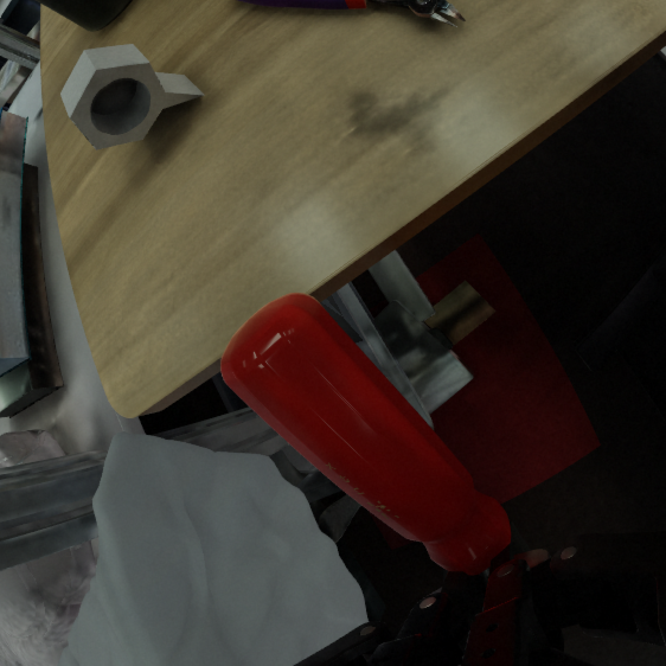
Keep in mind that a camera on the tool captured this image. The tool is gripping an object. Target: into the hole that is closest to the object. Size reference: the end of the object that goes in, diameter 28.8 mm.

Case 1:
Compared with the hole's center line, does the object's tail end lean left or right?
right

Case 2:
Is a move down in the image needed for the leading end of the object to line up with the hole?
yes

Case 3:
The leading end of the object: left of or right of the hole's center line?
left

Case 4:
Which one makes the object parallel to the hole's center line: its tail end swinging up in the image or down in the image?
up

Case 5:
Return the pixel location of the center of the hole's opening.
x=121, y=107

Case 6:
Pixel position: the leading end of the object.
x=249, y=318

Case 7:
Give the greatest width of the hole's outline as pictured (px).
65 px

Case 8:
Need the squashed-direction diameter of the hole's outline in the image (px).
51 px

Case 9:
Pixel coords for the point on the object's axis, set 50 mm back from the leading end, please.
x=381, y=453

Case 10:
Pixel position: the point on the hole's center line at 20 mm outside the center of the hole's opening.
x=133, y=127

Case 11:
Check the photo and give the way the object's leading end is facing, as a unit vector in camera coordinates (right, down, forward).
[-0.67, -0.74, -0.12]

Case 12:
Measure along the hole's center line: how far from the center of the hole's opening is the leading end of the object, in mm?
127.3 mm

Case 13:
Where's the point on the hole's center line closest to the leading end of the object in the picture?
x=271, y=331

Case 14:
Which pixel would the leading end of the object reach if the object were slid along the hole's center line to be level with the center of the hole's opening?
x=99, y=83
